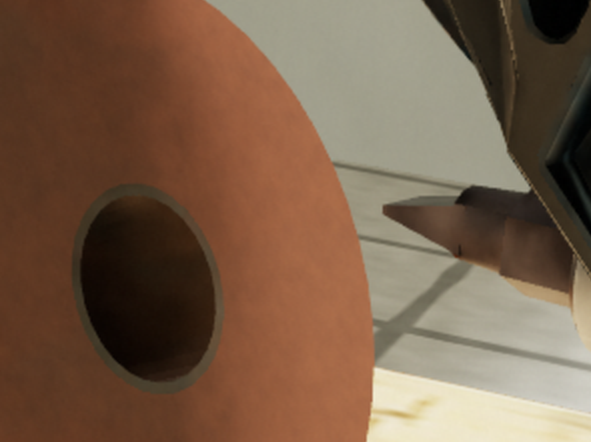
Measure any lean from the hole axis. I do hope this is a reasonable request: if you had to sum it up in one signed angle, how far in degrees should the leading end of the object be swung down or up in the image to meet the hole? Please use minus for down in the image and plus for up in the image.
-25°

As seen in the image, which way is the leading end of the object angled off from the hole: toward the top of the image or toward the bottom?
top

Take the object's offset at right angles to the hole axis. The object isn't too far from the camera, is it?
No, it isn't.

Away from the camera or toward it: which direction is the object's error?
Toward the camera.

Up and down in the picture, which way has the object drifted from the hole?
Up

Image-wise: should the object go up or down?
Down

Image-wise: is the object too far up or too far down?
Too far up
